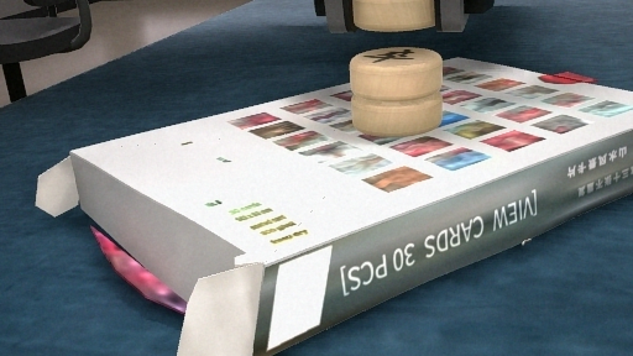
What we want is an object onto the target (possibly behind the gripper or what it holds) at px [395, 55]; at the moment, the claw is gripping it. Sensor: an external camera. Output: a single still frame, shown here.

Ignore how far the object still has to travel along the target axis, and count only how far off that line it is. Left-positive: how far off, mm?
-1.3 mm
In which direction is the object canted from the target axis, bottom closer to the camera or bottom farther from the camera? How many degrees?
0°
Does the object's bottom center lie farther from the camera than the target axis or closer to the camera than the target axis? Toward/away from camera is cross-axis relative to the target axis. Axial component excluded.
Farther
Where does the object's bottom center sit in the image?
(399, 23)
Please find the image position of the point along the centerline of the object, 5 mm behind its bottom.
(398, 5)
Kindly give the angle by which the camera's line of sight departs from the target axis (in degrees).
77°
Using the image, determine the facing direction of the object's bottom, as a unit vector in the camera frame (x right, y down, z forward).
[0.07, 0.92, 0.38]
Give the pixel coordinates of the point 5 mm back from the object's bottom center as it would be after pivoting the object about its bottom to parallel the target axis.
(398, 5)
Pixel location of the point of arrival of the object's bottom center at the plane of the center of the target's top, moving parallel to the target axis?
(399, 51)
